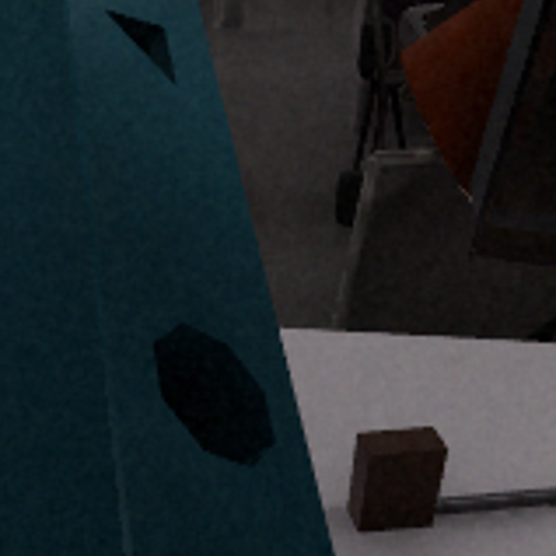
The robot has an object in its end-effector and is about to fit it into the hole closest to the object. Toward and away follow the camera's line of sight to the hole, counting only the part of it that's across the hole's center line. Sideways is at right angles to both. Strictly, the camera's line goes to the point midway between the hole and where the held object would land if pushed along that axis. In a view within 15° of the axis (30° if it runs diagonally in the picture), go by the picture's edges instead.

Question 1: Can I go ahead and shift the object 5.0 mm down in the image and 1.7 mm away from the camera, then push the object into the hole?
Not yet. Tilt the object's back end 9° up in the image and 5° toward the camera, pivoting on its leading end. Then make that move, and slide it straight in.
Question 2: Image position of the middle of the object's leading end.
[443, 134]
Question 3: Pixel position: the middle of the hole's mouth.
[216, 393]
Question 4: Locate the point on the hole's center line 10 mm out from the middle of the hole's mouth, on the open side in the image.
[297, 332]
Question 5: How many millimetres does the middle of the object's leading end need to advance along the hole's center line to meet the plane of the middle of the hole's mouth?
28.6 mm
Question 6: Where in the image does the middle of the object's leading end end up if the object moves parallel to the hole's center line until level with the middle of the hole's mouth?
[173, 355]
